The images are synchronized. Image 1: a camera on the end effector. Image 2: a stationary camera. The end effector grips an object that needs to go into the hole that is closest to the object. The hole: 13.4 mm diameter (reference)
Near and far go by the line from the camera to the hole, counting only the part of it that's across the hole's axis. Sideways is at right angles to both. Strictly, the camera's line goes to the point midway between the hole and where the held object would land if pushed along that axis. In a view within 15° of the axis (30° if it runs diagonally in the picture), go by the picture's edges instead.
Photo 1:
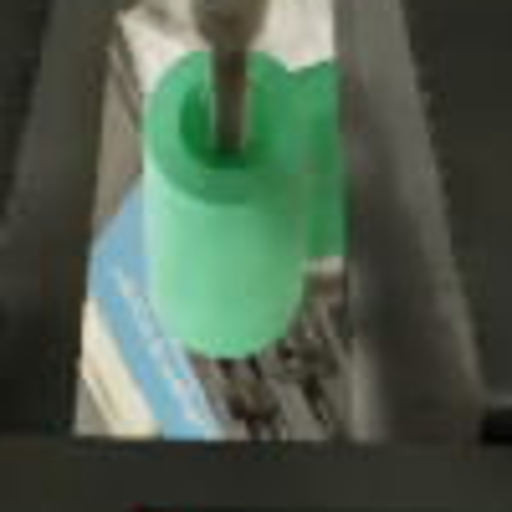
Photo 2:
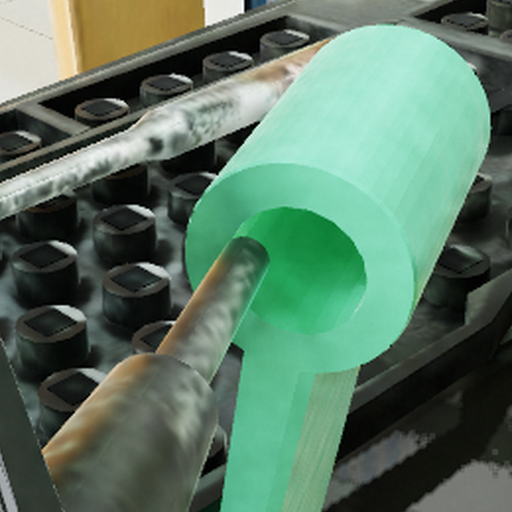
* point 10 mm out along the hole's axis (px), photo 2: (262, 327)
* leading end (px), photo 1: (228, 141)
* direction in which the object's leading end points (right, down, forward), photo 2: [0.32, -0.49, 0.81]
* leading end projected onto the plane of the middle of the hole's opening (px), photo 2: (256, 243)
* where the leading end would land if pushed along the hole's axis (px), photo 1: (228, 154)
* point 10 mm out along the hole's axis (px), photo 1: (229, 72)
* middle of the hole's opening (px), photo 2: (296, 271)
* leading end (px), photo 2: (246, 257)
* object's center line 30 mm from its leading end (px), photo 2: (131, 457)
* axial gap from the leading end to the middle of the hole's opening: 0.0029 m

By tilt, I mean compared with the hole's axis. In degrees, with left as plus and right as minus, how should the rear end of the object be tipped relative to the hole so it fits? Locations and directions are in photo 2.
+3°

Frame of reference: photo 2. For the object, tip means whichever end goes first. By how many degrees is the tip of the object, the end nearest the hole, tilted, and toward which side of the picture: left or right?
3° to the left
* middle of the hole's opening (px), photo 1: (228, 120)
